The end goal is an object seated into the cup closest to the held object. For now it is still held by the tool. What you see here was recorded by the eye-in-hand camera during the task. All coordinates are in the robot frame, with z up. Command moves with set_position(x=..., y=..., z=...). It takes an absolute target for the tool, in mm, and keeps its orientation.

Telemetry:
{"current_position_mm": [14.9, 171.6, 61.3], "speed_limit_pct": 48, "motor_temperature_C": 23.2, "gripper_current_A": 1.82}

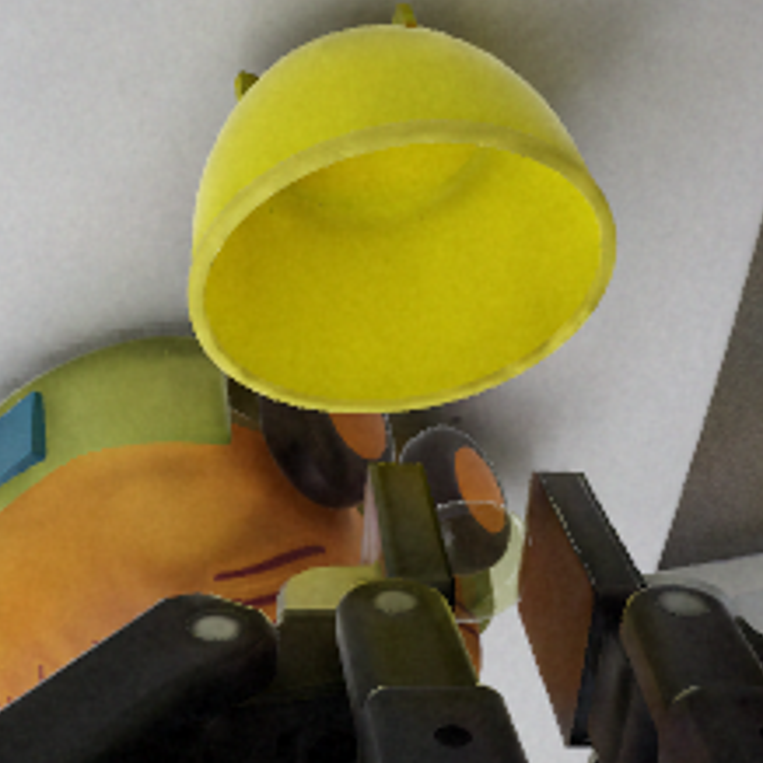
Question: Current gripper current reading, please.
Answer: 1.82 A
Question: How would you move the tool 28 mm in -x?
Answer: set_position(x=-13.1, y=171.6, z=61.3)
